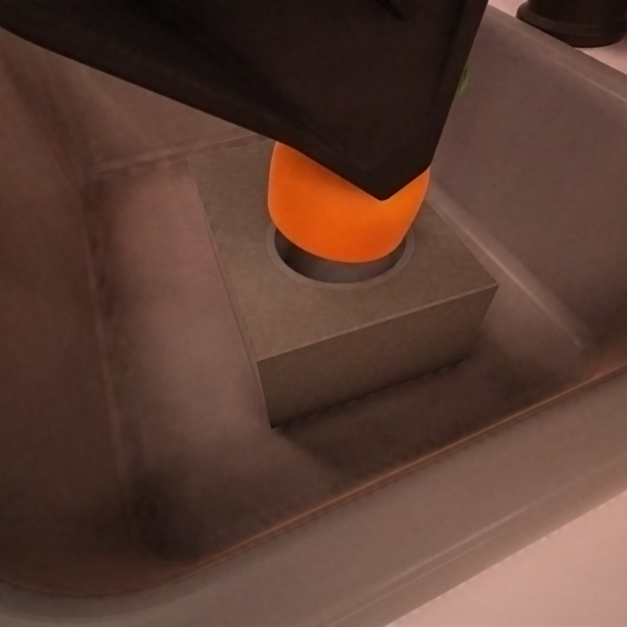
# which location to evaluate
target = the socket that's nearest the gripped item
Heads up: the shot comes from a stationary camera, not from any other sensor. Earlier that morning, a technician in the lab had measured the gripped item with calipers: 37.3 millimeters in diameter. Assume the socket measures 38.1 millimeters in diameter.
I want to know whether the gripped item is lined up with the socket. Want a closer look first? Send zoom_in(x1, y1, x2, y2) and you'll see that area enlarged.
zoom_in(210, 140, 500, 430)
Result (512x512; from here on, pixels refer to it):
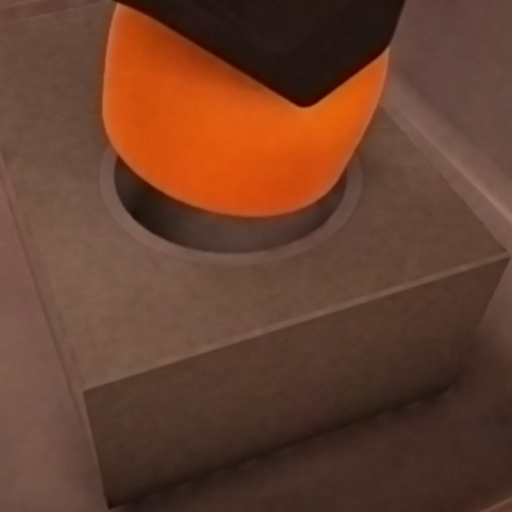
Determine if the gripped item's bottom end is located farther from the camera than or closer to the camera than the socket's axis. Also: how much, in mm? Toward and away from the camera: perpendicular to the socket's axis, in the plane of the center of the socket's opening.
Closer, 4 mm
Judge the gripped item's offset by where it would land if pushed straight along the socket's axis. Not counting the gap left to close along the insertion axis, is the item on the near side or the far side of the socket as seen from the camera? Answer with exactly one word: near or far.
near
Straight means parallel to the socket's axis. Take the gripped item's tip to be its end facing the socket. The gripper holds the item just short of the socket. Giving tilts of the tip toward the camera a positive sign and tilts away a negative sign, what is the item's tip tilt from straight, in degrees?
-4°
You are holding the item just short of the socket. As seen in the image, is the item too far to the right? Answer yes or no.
No
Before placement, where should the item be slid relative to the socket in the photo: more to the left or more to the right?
It should be slid more to the right.
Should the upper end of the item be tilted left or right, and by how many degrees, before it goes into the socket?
Left, 11 degrees
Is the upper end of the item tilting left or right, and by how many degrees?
Right, 11 degrees
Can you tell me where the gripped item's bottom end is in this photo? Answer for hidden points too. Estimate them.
x=227, y=122
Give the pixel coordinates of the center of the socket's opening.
x=229, y=168
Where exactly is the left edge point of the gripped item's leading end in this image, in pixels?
x=102, y=100
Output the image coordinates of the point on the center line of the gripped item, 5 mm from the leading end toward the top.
x=234, y=96
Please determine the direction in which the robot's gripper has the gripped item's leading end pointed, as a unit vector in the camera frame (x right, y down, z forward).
[-0.17, 0.55, 0.82]
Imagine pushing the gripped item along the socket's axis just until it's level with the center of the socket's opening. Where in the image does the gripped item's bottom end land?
x=224, y=186
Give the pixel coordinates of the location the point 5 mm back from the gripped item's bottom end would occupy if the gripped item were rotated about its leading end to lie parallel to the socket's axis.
x=228, y=94
